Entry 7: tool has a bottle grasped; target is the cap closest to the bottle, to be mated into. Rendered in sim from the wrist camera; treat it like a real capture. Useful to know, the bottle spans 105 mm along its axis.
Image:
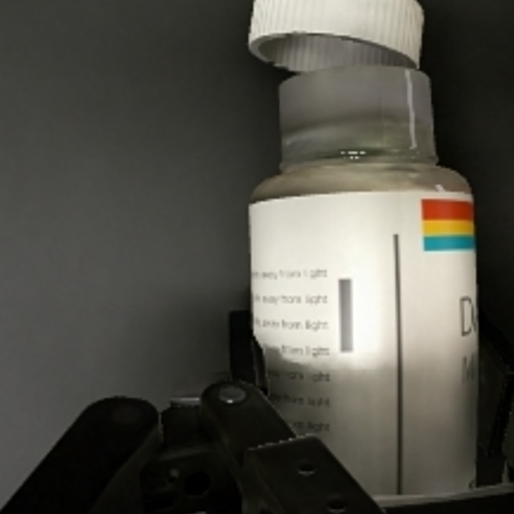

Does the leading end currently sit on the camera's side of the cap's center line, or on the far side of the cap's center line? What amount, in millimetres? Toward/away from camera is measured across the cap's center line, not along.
0 mm
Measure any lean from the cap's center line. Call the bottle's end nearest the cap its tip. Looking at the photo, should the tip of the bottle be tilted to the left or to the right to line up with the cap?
To the right.
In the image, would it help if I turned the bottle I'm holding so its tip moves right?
Yes
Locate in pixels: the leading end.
[354, 85]
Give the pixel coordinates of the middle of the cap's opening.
[332, 59]
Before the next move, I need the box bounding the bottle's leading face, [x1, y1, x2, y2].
[278, 64, 429, 103]
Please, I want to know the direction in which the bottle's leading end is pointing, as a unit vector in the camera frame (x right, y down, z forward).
[-0.03, -1.00, 0.08]
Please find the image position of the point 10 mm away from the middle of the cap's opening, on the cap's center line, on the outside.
[327, 101]
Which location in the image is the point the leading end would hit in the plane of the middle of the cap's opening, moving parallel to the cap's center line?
[357, 62]
